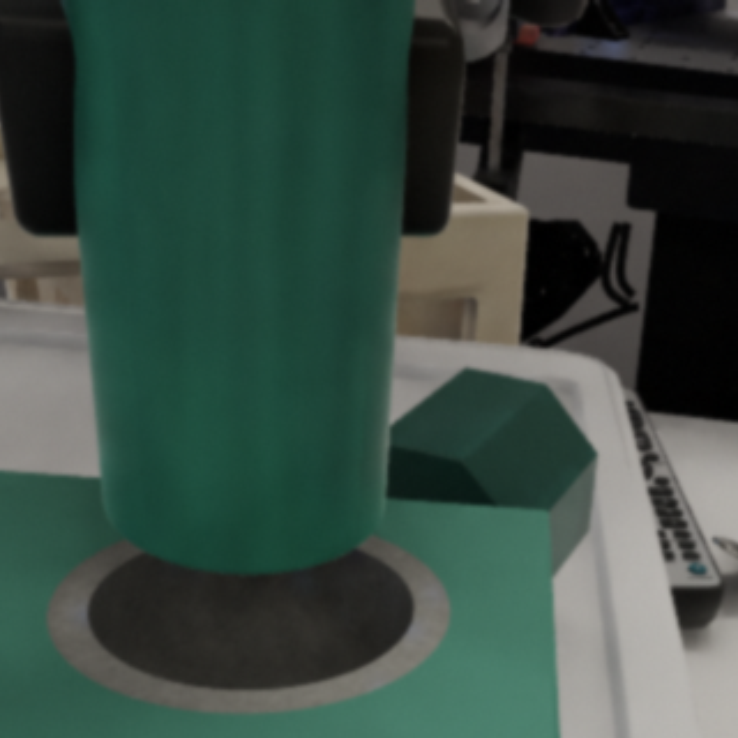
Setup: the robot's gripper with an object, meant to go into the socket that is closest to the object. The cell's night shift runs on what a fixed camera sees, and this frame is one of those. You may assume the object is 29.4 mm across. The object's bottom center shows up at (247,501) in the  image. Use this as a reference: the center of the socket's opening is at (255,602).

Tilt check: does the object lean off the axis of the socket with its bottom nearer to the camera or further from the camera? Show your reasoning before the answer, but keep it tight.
If it were straight, the object would be seen about 65° from end-on
It's seen about 59° from end-on
Its top leans 65 - 59 = 6° nearer to the camera, so its bottom points further from the camera
Answer: further
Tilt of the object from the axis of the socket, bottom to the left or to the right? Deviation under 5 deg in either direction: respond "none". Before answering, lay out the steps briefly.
Bottom at (247,501)
30 mm back along its center line: (242,224)
If it were straight, that would be at (236,214)
The difference has a component of 6.0 px to the right
At about 10.94 px/mm, that's 6.0 / 10.94 = 0.5 mm
Its top leans asin(0.5 / 30) = 1° that way, so its bottom points to the left
Answer: none
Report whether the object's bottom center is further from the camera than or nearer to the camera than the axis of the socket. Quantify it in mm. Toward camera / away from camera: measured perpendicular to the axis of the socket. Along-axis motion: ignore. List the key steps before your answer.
Bottom at (247,501), socket at (255,602)
Gap along the axis ≈ 10.8 mm
Pushed straight in, it lands at (251,588)
Its miss has a component of 14.1 px further from the camera
Scale that way ≈ 4.44 px/mm
Offset = 14.1 / 4.44 = 3.2 mm
Answer: 3.2 mm further
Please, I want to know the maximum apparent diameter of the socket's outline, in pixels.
326
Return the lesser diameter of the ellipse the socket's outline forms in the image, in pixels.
158
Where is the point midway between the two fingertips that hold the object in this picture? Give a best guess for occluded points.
(238,157)
